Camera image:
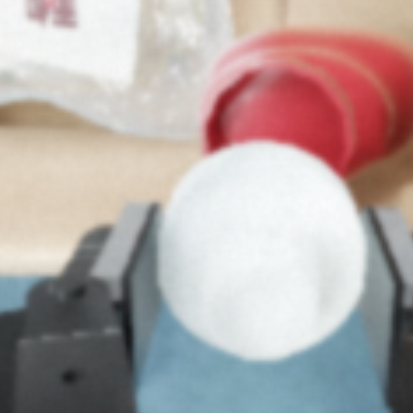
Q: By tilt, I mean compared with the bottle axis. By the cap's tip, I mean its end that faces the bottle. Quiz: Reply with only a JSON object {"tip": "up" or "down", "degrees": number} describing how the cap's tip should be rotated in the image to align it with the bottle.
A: {"tip": "down", "degrees": 4}
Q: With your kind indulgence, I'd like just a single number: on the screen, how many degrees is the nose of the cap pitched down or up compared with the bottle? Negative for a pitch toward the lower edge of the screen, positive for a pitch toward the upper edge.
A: +4°
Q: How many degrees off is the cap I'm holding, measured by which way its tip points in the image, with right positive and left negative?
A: -11°
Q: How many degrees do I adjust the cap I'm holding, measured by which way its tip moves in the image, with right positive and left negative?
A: 11°
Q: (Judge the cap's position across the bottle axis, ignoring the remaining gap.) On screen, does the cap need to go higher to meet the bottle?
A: Yes
